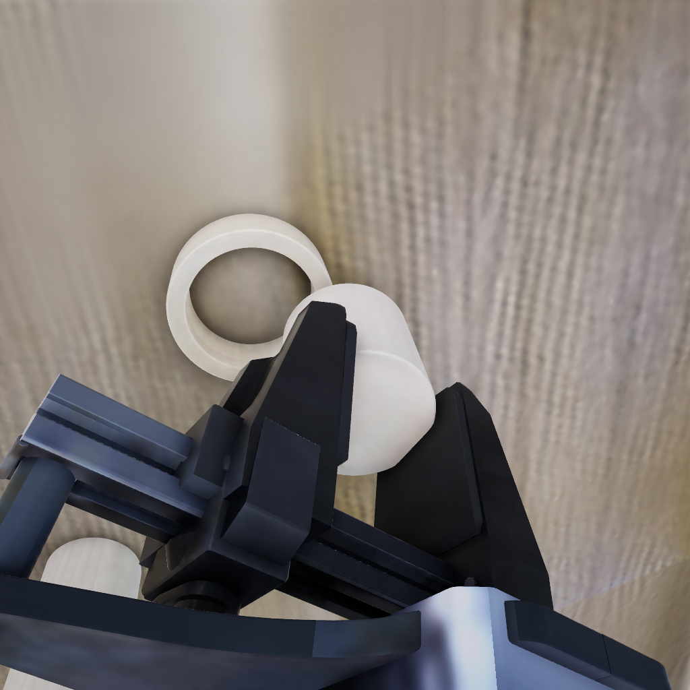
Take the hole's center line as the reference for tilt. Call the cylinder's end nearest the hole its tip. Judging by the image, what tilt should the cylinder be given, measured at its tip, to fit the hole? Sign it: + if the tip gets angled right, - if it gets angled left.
-4°
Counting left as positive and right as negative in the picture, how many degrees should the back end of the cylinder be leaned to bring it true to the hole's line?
-4°
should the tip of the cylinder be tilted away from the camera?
yes
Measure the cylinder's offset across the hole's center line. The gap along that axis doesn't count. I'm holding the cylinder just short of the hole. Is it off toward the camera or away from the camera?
It's off away from the camera.
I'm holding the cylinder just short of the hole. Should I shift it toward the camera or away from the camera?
I should shift it toward the camera.
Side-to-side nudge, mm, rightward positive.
-20.1 mm
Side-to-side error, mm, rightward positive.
20.1 mm
